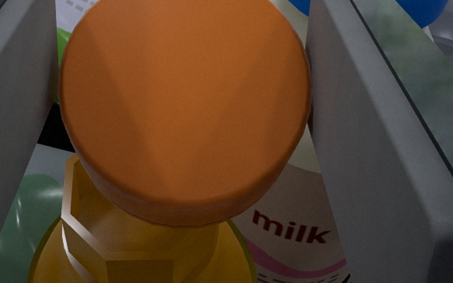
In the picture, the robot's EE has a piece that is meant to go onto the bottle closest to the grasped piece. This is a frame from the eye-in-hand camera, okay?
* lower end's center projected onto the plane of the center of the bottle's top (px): (179, 176)
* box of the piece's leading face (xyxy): [74, 18, 292, 229]
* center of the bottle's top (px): (139, 186)
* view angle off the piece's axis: 17°
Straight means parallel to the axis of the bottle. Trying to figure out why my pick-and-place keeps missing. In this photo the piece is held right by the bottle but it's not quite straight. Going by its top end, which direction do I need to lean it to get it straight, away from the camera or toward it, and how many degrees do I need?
Away from the camera, 19°
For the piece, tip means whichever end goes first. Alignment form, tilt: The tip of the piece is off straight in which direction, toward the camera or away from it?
The tip is off straight by 19° away from the camera.
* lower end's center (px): (182, 117)
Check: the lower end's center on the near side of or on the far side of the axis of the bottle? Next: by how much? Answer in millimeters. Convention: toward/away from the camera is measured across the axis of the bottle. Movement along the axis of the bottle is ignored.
2.0 mm to the far side
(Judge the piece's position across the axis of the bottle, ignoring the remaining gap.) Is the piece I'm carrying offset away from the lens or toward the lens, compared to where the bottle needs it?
It's offset away from the lens.
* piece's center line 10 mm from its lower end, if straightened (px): (184, 74)
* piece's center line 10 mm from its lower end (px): (183, 95)
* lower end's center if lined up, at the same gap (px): (137, 127)
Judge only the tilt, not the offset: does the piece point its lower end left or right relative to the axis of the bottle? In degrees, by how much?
1° right
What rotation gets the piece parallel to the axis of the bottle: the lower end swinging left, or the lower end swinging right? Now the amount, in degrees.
1° left
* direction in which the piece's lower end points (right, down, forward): [0.02, 0.40, 0.92]
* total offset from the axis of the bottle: 6.9 mm
